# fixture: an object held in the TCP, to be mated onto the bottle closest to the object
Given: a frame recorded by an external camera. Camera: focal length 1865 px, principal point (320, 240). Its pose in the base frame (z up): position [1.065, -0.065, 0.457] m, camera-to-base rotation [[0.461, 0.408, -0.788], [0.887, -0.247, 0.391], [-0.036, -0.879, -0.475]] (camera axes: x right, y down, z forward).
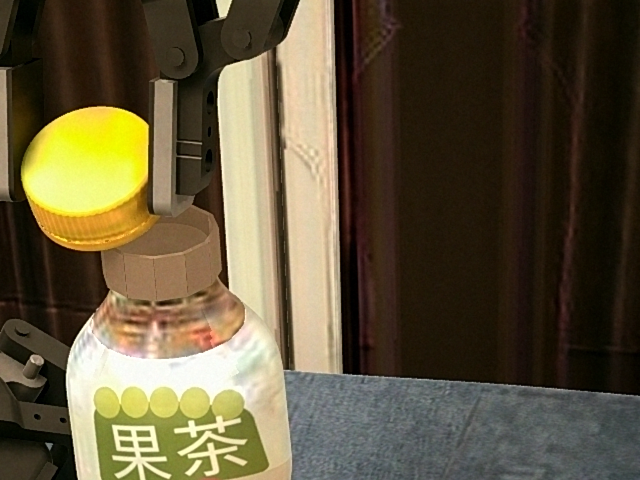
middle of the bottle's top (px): (158, 229)
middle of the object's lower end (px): (102, 195)
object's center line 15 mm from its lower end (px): (90, 162)
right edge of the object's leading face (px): (171, 182)
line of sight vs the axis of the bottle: 62°
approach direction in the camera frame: [0.04, 0.88, 0.48]
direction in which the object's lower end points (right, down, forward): [0.14, 0.59, 0.79]
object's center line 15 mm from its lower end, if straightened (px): (97, 147)
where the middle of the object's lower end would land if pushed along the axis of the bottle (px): (105, 226)
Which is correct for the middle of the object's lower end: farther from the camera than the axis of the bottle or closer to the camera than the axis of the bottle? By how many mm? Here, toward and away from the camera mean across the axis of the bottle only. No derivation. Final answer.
farther, 4.9 mm
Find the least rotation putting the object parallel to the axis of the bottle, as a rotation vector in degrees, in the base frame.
[-17, -19, 0]
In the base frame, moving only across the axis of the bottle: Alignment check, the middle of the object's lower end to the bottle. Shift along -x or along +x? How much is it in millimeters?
+x, 9.7 mm
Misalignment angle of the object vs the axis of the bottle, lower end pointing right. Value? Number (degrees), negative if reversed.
9
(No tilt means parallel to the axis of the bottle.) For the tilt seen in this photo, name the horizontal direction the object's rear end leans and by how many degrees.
Left, 9°
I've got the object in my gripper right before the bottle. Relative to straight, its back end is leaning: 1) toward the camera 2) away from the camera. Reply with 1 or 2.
1
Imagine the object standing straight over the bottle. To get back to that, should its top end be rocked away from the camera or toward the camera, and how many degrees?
Away from the camera, 24 degrees.
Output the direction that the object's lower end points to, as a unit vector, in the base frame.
[-0.32, 0.29, -0.90]
